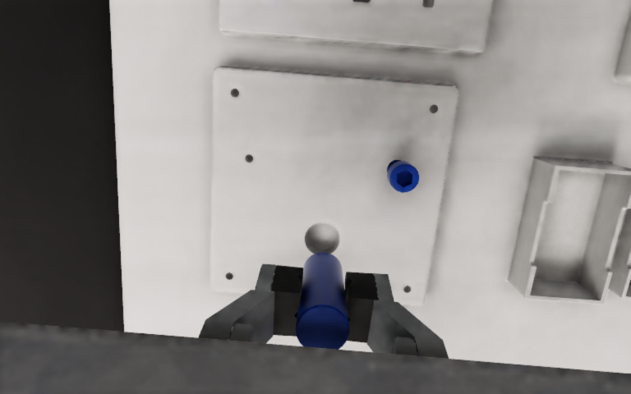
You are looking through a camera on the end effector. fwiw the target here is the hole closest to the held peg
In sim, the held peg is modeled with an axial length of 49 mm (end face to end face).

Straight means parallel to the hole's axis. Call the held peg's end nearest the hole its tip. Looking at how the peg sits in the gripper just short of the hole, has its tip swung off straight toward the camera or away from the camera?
Its tip has swung 4° away from the camera.
